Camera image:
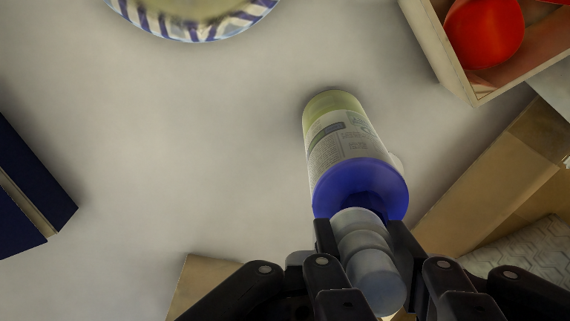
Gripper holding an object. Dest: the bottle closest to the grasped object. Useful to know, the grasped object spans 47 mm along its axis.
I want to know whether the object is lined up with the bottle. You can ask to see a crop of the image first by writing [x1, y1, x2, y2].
[250, 141, 430, 321]
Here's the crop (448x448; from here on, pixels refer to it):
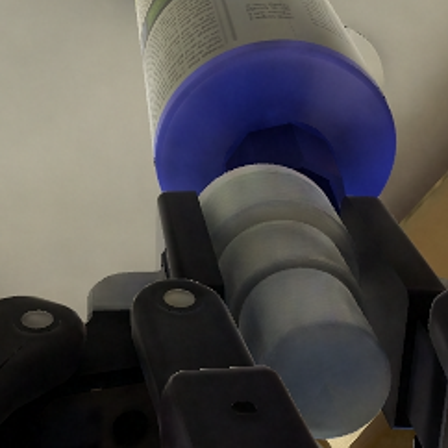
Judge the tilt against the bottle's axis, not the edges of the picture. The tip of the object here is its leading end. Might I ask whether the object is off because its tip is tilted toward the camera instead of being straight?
No
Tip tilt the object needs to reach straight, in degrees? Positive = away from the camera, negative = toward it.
-14.2°
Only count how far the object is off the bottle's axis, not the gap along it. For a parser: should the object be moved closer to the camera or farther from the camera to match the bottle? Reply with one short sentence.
It should be moved farther from the camera.
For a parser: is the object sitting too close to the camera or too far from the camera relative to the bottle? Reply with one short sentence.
It is too close to the camera.
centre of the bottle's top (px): (292, 209)
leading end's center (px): (260, 236)
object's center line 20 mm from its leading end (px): (281, 286)
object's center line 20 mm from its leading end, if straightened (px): (280, 314)
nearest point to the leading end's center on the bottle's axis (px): (304, 249)
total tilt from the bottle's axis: 14.8°
